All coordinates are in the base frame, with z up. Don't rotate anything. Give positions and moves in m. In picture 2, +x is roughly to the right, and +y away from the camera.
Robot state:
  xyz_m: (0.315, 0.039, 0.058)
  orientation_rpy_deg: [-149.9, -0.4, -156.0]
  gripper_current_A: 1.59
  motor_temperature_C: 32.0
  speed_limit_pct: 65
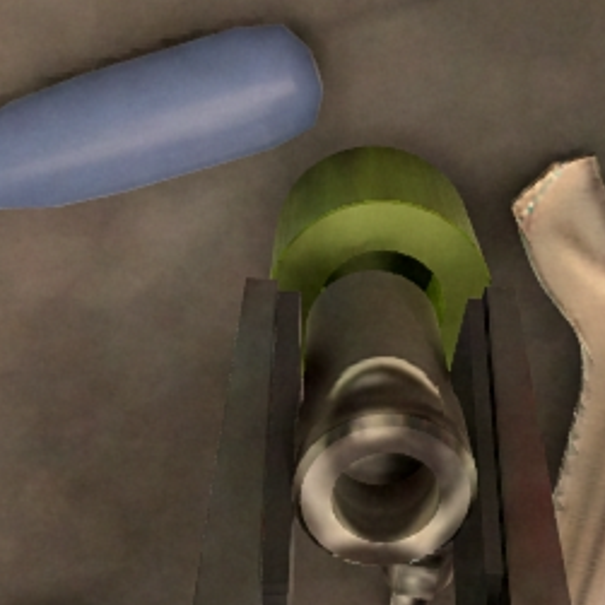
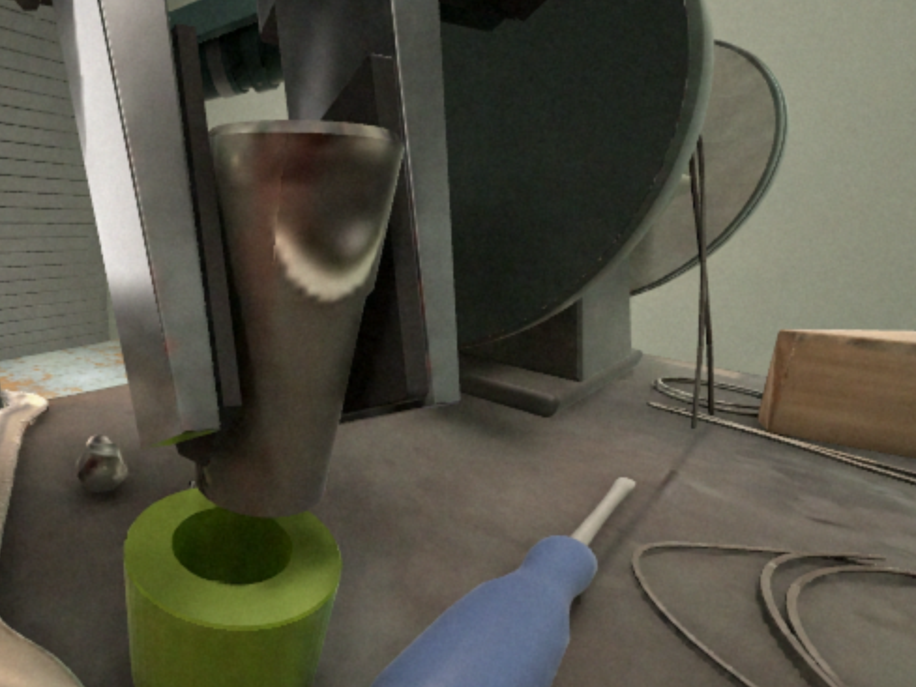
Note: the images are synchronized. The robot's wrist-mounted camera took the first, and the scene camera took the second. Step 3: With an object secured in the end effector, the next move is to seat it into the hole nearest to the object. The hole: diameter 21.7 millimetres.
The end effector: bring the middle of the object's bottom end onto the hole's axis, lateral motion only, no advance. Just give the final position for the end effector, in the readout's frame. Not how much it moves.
(0.312, 0.041, 0.058)

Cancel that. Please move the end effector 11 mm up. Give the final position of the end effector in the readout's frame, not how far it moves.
(0.315, 0.039, 0.069)
